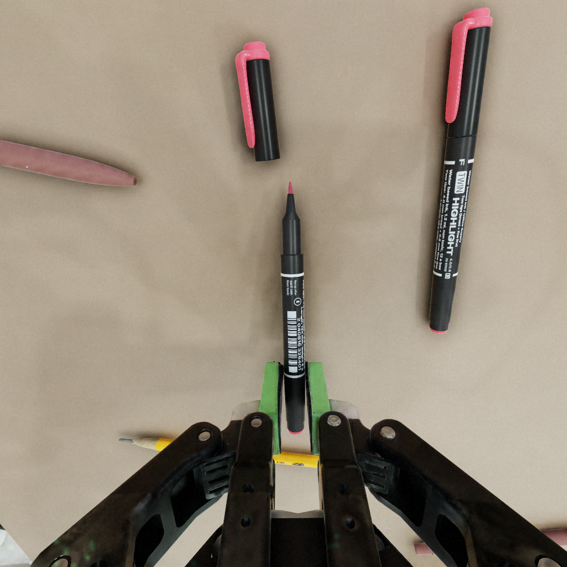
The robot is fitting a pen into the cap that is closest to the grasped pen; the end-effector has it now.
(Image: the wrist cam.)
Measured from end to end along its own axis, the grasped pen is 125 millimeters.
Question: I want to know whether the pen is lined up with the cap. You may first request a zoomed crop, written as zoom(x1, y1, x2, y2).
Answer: zoom(230, 130, 350, 250)
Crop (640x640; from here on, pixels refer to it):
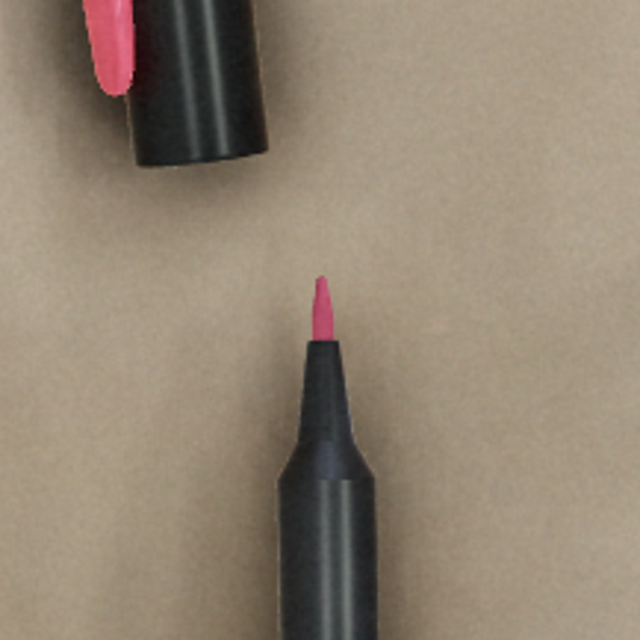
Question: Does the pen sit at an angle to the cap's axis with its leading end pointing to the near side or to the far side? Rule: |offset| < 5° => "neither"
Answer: Far side
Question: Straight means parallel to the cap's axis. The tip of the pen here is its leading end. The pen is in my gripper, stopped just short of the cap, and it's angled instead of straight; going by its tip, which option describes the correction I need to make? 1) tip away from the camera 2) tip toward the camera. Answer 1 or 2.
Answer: 2
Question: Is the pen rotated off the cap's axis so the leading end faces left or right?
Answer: Right
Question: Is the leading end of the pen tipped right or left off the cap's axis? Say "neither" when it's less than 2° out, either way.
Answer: Right
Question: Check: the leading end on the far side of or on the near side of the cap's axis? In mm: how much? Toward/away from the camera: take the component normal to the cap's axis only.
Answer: Can't tell exactly from this view: probably between 2 mm to the near side and 13 mm to the far side. A closer look or another angle would help.
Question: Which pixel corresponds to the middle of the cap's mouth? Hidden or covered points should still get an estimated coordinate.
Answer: [202, 159]
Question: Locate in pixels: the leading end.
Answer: [321, 275]
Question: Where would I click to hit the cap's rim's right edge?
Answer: [258, 153]
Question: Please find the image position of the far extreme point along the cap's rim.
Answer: [203, 156]
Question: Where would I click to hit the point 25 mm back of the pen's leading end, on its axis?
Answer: [328, 583]
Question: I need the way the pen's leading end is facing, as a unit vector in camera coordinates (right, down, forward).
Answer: [-0.03, -0.97, -0.23]
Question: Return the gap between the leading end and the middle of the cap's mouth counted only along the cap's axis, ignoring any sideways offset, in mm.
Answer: 10 mm
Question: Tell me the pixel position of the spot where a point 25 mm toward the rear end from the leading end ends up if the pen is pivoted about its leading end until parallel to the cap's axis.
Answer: [348, 570]
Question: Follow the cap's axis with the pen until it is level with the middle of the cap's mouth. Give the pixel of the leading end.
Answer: [309, 146]
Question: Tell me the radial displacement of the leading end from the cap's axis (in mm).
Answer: 9 mm
